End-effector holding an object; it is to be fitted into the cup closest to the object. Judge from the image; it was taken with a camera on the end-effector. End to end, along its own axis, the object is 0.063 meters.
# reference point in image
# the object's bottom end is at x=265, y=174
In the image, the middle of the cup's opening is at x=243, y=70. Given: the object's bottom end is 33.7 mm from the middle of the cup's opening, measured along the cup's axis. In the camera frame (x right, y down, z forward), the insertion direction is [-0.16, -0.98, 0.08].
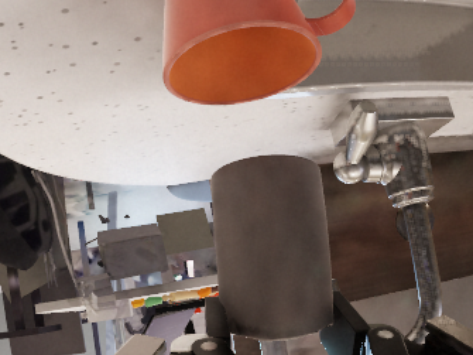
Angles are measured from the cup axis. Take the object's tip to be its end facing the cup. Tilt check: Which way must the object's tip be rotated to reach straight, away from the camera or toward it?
The tip must be rotated 5° toward the camera.
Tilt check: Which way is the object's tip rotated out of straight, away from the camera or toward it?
The tip is rotated 5° away from the camera.
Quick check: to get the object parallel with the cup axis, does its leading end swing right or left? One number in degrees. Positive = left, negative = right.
5
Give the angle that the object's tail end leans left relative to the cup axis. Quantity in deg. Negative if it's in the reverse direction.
5
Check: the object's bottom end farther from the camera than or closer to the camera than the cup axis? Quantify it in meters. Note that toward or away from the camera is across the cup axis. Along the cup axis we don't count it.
Farther, 0.025 m
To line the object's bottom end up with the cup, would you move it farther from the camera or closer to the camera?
Closer
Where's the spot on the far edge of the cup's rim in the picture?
x=251, y=100
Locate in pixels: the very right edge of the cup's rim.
x=316, y=56
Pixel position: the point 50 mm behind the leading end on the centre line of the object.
x=276, y=303
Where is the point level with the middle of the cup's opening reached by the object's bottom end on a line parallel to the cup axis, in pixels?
x=248, y=98
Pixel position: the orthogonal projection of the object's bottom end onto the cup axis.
x=264, y=156
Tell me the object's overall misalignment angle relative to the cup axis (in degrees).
7°
